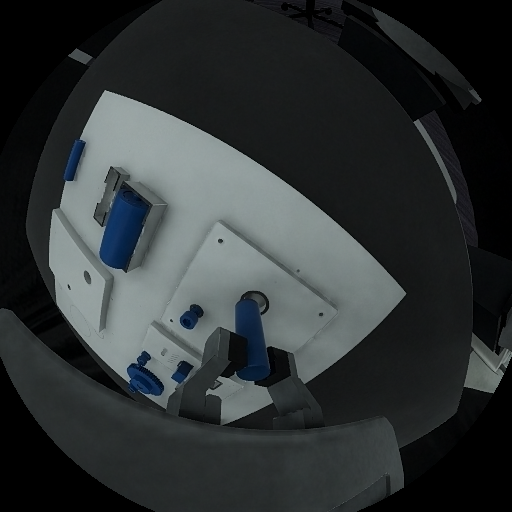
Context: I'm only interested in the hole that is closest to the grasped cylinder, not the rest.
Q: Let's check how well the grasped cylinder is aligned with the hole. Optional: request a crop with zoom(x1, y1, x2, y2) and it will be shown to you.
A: zoom(150, 220, 310, 380)
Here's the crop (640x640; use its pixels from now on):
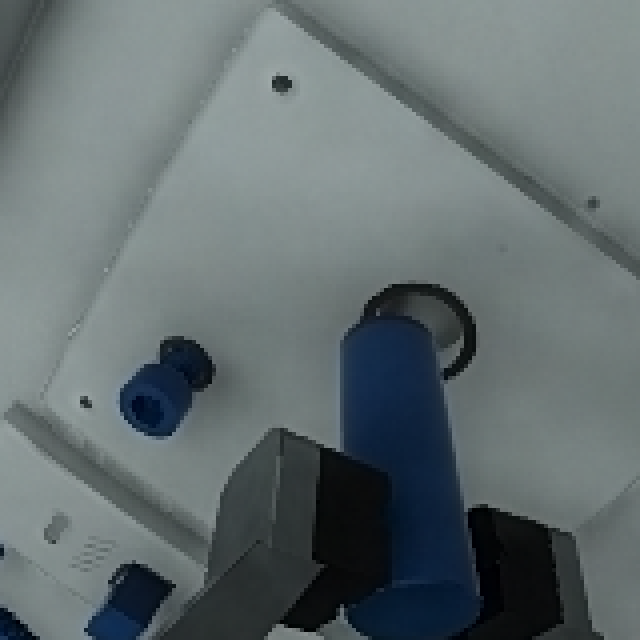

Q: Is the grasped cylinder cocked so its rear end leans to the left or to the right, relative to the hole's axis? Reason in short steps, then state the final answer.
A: Leading end at [388, 349]
30 mm back along its center line: [399, 492]
If it were straight, that would be at [347, 463]
The difference has a component of 59.2 px to the right
At about 7.58 px/mm, that's 59.2 / 7.58 = 7.8 mm
Its rear end leans asin(7.8 / 30) = 15° that way, so its leading end points to the left
=> right

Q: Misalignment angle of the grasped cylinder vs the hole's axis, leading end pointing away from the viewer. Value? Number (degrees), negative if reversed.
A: -6

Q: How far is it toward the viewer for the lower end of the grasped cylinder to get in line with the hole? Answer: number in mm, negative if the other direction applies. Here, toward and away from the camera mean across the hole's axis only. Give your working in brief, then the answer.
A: Leading end at [388, 349], hole at [417, 335]
Gap along the axis ≈ 14.1 mm
Pushed straight in, it lands at [402, 310]
Its miss has a component of 18.8 px toward the viewer
Scale that way ≈ 4.72 px/mm
Offset = 18.8 / 4.72 = 4.0 mm
=> -4.0

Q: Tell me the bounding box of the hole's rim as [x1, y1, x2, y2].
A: [371, 293, 464, 374]

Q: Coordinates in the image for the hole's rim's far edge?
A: [405, 371]

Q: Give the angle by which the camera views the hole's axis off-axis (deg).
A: 31

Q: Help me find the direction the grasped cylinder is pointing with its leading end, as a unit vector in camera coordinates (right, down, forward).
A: [-0.09, -0.43, 0.90]

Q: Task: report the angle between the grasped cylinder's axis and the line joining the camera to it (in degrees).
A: 41

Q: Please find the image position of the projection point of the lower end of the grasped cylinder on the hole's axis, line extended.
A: [405, 376]
